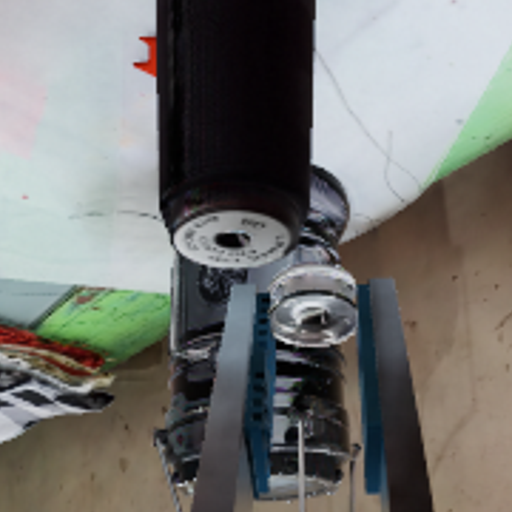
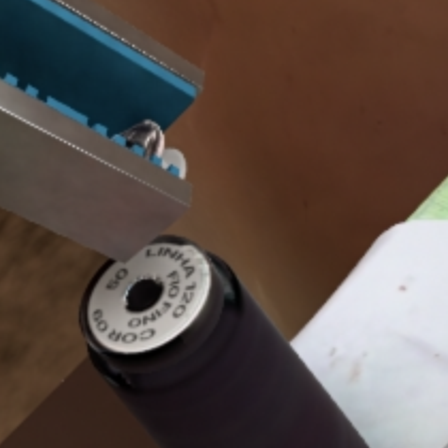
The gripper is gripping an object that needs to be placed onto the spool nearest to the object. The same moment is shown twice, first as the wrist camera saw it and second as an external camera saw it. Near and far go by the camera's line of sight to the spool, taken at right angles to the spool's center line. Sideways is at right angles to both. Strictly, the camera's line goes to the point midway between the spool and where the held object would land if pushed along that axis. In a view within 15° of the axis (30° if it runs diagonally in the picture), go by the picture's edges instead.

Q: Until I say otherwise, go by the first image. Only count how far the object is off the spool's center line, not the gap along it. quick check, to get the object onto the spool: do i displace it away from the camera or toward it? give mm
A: toward the camera, 3.2 mm

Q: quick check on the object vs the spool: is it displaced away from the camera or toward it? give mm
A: away from the camera, 3.2 mm

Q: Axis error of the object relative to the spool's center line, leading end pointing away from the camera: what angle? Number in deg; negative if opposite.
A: 12

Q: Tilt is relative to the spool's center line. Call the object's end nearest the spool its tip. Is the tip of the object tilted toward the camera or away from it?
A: away

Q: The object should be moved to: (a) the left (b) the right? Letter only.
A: a

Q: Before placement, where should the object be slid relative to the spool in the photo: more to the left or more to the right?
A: It should be slid more to the left.
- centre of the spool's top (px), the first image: [234, 239]
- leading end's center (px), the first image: [312, 288]
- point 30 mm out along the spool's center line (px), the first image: [233, 356]
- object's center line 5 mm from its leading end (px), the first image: [313, 305]
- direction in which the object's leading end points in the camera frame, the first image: [0.02, -0.84, 0.54]
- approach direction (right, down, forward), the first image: [0.00, -0.93, 0.36]
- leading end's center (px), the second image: [147, 189]
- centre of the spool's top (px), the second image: [142, 292]
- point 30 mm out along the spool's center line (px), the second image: [69, 204]
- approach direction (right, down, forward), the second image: [0.52, 0.57, 0.63]
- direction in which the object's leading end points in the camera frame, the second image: [0.68, 0.53, 0.51]
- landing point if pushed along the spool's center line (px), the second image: [170, 224]
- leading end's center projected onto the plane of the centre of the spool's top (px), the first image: [310, 244]

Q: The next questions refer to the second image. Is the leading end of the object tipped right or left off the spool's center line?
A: right

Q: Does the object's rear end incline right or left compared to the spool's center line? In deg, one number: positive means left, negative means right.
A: 10
